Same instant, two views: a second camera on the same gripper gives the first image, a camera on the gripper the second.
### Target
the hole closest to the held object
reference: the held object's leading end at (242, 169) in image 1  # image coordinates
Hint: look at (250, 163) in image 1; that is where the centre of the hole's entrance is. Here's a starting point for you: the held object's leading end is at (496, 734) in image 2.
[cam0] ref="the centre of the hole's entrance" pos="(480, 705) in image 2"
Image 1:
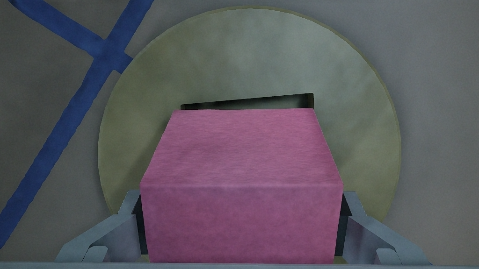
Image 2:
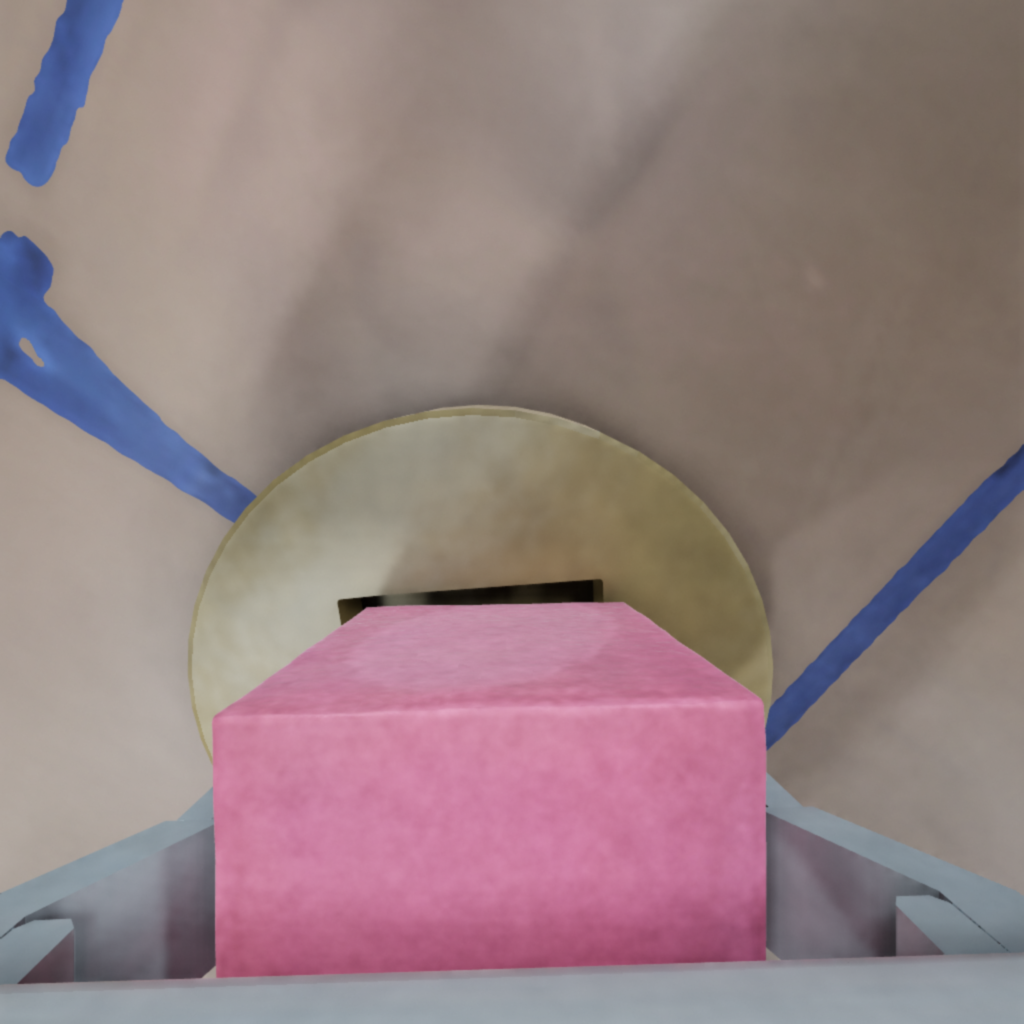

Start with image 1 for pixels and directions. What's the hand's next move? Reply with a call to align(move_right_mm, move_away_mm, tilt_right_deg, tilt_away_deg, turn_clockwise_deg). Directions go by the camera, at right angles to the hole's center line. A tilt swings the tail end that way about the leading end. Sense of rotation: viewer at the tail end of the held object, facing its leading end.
align(4.2, 0.8, 3, -14, -4)
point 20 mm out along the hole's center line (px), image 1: (252, 176)
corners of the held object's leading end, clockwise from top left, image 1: (171, 108), (313, 107), (304, 222), (181, 222)
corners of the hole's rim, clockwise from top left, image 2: (334, 598), (602, 578), (610, 800), (374, 815)
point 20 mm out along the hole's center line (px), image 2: (474, 768)
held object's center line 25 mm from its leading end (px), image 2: (495, 800)
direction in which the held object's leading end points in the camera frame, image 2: [-0.02, 0.01, 1.00]
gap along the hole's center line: 9.7 mm
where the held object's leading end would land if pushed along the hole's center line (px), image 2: (498, 706)
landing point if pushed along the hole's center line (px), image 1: (241, 163)
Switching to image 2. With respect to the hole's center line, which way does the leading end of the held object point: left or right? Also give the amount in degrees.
0°
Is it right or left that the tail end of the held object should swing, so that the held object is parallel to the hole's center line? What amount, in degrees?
0°
